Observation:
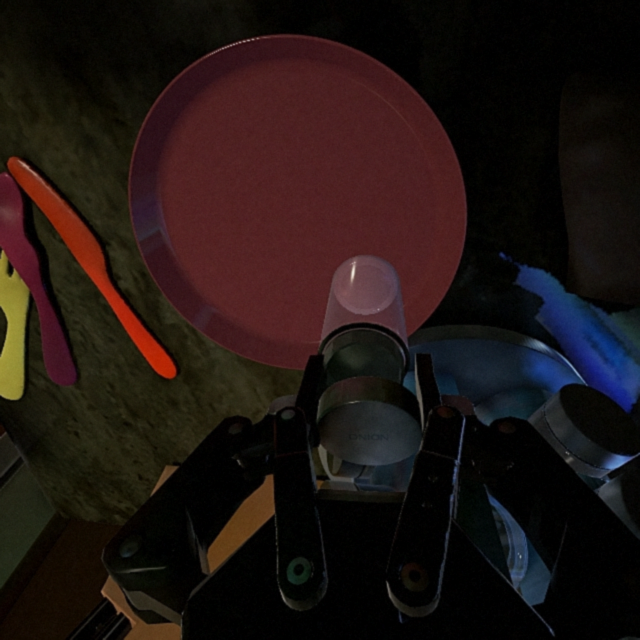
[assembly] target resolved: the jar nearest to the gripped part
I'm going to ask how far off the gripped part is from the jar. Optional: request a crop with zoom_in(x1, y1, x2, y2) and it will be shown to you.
zoom_in(260, 310, 440, 490)
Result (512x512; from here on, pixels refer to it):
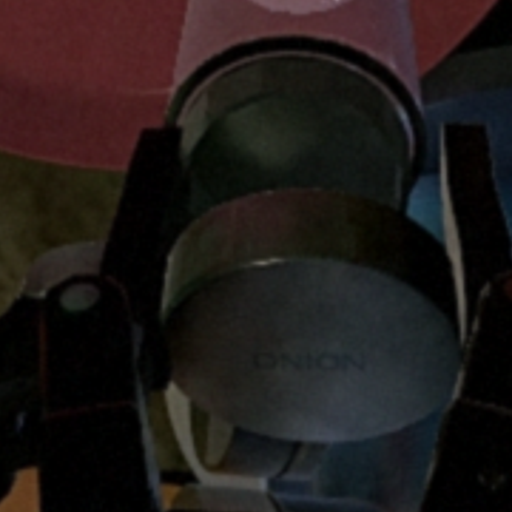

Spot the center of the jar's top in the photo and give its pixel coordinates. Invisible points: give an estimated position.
(291,187)

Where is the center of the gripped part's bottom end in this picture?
(309,287)

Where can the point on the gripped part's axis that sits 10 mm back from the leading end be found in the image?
(308,343)

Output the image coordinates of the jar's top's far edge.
(289,274)

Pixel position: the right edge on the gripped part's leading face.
(457,295)

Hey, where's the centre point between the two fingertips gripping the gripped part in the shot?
(310,171)

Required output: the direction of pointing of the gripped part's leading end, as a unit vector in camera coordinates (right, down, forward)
[0.11, -0.62, 0.77]

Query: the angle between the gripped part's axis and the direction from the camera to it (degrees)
51

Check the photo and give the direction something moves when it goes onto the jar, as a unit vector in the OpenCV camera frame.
[0.11, -0.53, 0.84]

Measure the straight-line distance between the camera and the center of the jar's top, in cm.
18.0 cm

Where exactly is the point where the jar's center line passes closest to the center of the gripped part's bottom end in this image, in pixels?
(289,248)

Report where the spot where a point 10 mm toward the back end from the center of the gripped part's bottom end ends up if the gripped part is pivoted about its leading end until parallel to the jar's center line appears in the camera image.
(308,338)

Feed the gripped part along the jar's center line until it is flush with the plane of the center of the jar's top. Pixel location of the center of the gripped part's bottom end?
(309,225)

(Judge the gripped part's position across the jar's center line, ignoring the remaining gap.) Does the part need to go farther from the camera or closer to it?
Closer to the camera, by 7.7 mm.

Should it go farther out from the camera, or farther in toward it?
Farther in toward the camera, 7.7 mm.

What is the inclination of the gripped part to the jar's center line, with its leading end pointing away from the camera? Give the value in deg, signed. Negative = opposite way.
-6
